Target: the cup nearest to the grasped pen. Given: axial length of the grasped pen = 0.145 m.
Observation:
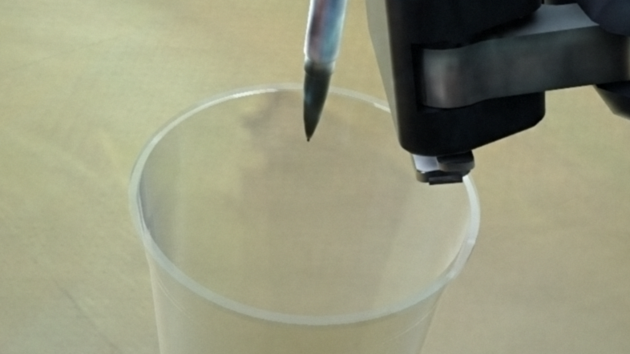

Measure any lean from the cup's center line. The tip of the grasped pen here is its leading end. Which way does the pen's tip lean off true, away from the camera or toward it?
Away

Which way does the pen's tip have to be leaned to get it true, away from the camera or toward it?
Toward

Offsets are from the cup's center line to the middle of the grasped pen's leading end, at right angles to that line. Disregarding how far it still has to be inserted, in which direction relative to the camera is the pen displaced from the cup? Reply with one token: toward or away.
away

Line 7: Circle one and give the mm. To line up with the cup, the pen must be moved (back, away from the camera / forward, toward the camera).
Forward, toward the camera, 15.3 mm

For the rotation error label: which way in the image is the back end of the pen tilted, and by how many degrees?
Right, 2°
